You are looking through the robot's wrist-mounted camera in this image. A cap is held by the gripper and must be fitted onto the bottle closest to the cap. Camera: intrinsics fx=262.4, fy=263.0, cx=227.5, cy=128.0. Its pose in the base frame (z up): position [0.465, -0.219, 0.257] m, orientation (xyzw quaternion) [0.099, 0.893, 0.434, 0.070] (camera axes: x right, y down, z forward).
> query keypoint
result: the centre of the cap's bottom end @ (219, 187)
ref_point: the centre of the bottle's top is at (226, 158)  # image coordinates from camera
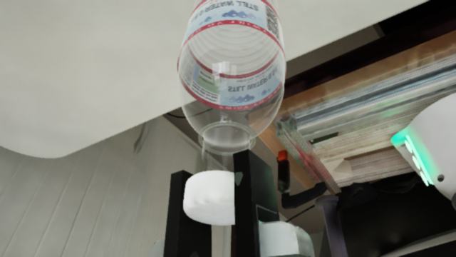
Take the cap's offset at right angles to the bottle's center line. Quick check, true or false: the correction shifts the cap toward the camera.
False

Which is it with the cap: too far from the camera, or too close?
Too close to the camera, 2 mm.

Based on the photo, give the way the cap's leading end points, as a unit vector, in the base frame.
[-0.01, 0.02, -1.00]

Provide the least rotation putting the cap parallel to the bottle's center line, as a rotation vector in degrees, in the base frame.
[-1, 0, 0]

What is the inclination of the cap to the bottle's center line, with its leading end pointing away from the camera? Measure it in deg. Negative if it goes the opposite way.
+1

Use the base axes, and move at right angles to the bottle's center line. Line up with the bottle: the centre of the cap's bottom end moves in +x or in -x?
-x
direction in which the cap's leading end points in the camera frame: [0.05, -0.77, 0.63]
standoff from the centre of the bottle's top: 0.015 m
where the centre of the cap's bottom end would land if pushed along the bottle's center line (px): (221, 156)
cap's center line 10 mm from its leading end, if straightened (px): (218, 210)
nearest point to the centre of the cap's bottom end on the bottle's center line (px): (224, 189)
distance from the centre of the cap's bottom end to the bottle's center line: 0.003 m
